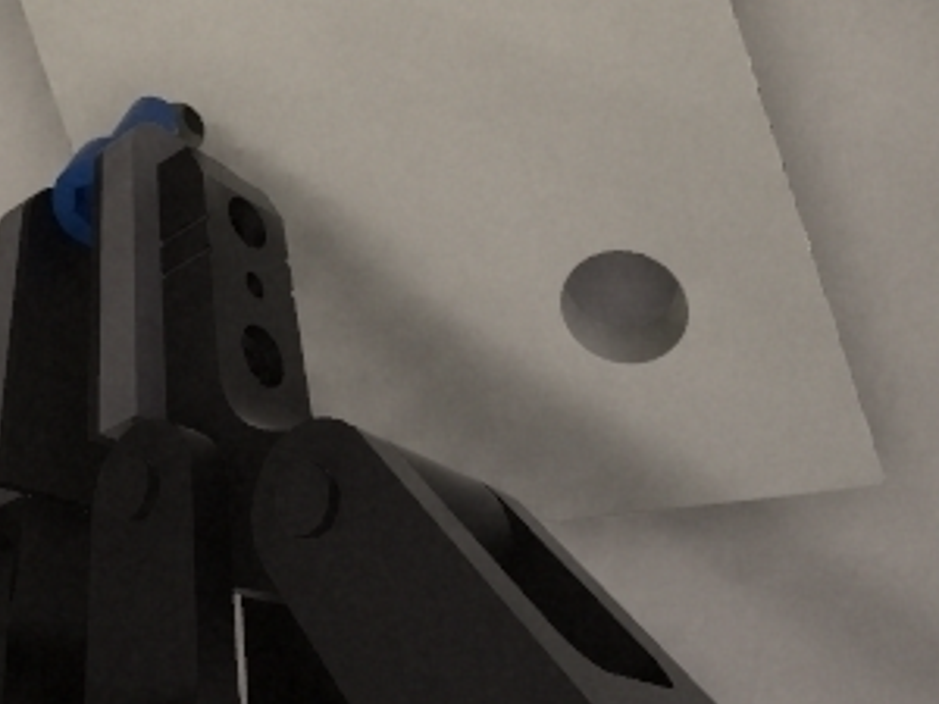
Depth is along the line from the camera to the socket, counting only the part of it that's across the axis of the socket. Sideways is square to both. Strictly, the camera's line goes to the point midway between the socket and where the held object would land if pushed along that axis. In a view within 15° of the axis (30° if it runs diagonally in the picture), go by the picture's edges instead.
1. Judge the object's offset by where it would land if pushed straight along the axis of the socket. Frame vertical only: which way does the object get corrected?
Toward the bottom
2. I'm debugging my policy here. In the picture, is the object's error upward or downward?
Upward
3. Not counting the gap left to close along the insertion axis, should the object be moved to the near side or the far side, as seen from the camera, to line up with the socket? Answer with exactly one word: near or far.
far
